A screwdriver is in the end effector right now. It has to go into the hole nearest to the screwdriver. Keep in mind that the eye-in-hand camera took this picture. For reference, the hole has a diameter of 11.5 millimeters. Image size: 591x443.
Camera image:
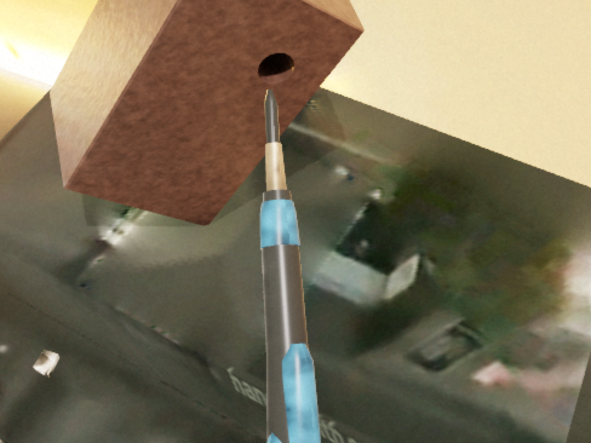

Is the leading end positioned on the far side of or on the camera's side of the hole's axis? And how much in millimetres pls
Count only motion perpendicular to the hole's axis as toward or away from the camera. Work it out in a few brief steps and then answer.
Leading end at (269, 90), hole at (276, 68)
Gap along the axis ≈ 16.2 mm
Pushed straight in, it lands at (256, 54)
Its miss has a component of 20.3 px towards the camera
Scale that way ≈ 2.63 px/mm
Offset = 20.3 / 2.63 = 7.7 mm
Answer: camera's side, 7.7 mm

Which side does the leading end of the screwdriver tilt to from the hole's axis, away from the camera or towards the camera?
towards

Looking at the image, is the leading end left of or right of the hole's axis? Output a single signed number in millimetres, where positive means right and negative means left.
-4.0

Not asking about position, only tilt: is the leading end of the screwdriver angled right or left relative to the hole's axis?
right
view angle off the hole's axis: 41 degrees
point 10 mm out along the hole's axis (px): (284, 90)
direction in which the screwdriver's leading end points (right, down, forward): [-0.07, -1.00, 0.05]
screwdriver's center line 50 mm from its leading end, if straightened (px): (317, 218)
